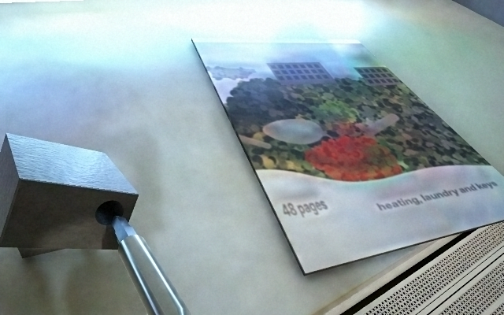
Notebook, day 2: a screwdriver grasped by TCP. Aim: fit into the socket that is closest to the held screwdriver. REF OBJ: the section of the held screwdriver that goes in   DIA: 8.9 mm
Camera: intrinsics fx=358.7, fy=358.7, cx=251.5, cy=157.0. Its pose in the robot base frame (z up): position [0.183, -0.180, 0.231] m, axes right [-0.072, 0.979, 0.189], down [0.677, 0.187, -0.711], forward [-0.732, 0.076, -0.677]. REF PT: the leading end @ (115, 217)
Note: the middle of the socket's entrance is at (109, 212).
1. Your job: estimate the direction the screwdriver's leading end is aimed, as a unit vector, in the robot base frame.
[-0.74, -0.53, -0.41]

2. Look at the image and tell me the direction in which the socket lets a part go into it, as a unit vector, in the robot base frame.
[-0.73, -0.59, -0.34]

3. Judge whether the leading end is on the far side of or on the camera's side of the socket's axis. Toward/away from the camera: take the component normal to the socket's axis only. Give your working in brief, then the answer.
Leading end at (115, 217), socket at (109, 212)
Gap along the axis ≈ 2.4 mm
Pushed straight in, it lands at (113, 214)
Its miss has a component of 3.8 px away from the camera
Scale that way ≈ 2.2 px/mm
Offset = 3.8 / 2.2 = 1.7 mm
Answer: Far side

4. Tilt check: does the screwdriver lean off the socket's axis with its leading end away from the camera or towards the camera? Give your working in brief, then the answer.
Leading end at (115, 217)
30 mm back along its center line: (139, 260)
If it were straight, that would be at (145, 264)
The difference has a component of 6.2 px towards the camera
At about 2.37 px/mm, that's 6.2 / 2.37 = 2.6 mm
Its back end leans asin(2.6 / 30) = 5° that way, so its leading end points away from the camera
Answer: Away

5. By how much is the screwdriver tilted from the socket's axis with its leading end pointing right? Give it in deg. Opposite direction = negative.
+2

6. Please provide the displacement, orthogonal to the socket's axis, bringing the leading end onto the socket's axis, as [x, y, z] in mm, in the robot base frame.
[0.4, -1.3, 1.4]

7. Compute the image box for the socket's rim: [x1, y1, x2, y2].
[95, 200, 123, 225]

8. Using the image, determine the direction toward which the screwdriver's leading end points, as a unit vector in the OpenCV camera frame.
[-0.54, -0.31, 0.78]

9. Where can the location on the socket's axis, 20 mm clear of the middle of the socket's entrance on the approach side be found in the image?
(127, 241)

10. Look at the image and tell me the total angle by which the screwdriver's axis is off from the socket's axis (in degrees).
5
